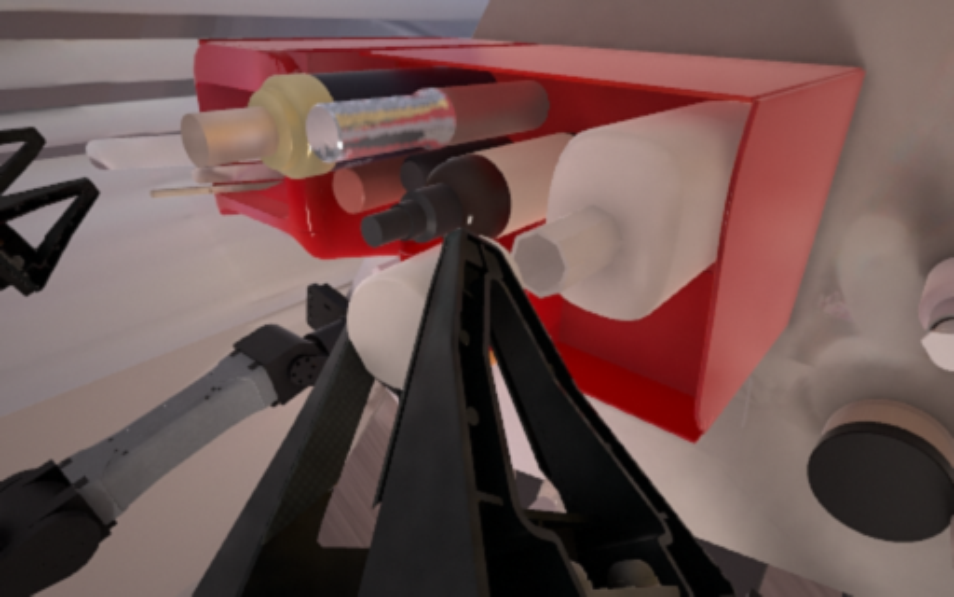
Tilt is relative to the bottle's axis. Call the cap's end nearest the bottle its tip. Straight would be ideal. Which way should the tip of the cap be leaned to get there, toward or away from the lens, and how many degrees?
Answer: Toward the lens, 13°
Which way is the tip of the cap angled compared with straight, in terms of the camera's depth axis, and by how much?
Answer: Away from the camera, 13°
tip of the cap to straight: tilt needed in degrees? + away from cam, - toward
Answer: -13°
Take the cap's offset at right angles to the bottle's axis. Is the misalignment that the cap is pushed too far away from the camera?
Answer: No
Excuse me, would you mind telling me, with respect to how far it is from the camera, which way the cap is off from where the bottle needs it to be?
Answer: Too near the camera
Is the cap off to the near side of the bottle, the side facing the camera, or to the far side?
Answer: near
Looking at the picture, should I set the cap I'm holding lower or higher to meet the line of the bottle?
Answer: lower
